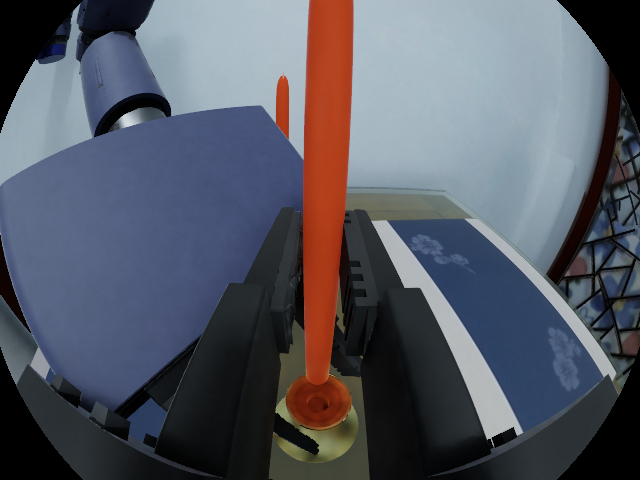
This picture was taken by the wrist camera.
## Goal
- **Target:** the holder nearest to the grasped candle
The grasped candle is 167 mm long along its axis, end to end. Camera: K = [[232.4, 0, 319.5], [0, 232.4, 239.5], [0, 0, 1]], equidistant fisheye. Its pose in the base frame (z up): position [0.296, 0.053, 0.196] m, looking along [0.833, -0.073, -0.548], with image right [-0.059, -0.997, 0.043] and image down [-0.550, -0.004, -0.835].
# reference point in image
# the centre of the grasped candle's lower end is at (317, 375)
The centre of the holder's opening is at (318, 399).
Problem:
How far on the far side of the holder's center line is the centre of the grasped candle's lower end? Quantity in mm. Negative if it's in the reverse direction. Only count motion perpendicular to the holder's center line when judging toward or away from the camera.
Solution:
10.6

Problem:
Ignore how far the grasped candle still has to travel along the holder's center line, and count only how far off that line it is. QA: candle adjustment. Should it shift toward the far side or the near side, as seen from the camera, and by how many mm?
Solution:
Near side, 10.6 mm

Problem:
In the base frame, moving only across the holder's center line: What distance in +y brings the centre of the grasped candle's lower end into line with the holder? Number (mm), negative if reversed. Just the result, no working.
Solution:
-0.4

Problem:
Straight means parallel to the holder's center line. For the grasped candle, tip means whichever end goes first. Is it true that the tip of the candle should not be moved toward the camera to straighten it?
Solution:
Yes

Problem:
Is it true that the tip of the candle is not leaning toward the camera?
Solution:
No

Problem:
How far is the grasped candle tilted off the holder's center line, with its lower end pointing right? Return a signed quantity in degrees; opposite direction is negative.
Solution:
1

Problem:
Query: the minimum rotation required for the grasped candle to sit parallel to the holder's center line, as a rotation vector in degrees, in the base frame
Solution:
[1, -4, 0]

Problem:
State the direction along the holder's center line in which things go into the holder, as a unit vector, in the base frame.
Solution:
[0.00, 0.00, -1.00]

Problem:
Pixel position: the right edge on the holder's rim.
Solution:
(347, 401)

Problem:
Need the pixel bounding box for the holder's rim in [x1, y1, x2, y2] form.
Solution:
[289, 374, 347, 426]

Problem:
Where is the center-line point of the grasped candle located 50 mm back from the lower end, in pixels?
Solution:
(319, 313)

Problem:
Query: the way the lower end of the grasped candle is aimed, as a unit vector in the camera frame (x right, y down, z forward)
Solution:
[-0.03, 0.87, 0.50]

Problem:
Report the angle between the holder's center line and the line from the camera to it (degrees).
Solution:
18°

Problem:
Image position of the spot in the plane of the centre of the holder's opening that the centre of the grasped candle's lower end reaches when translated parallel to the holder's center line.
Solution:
(316, 381)
